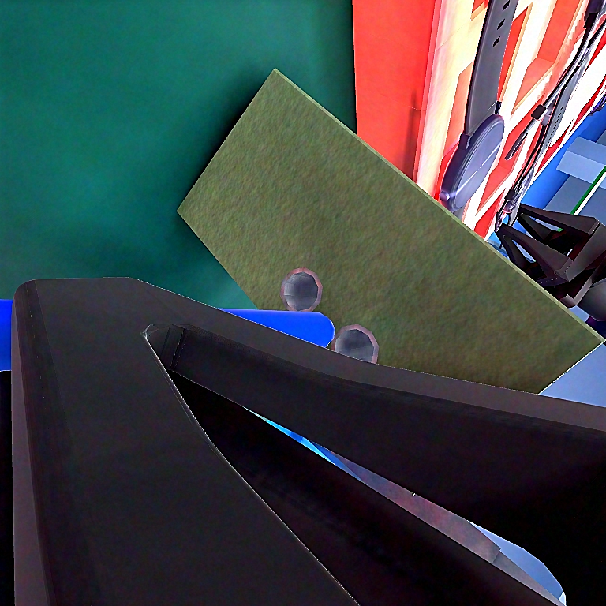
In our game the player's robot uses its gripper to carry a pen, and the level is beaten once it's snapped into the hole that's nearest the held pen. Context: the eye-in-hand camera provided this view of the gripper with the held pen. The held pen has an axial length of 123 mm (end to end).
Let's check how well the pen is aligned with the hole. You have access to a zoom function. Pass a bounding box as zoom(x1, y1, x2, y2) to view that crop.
zoom(270, 240, 420, 390)
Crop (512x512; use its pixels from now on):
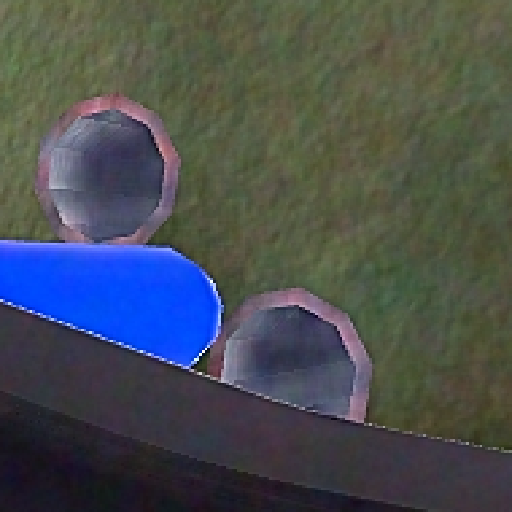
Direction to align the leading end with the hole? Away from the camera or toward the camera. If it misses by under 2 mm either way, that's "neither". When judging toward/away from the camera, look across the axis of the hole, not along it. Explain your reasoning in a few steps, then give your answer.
Leading end at (186, 312), hole at (286, 375)
Gap along the axis ≈ 9.0 mm
Pushed straight in, it lands at (242, 308)
Its miss has a component of 34.7 px away from the camera
Scale that way ≈ 14.11 px/mm
Offset = 34.7 / 14.11 = 2.5 mm
Answer: toward
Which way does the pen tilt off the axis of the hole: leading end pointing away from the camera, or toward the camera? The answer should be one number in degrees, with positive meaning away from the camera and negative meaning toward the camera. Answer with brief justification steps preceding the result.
Leading end at (186, 312)
10 mm back along its center line: (72, 314)
If it were straight, that would be at (110, 317)
The difference has a component of 40.4 px away from the camera
At about 15.95 px/mm, that's 40.4 / 15.95 = 2.5 mm
Its tail end leans asin(2.5 / 10) = 14° that way, so its leading end points toward the camera
Answer: -14
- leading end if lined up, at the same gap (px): (234, 386)
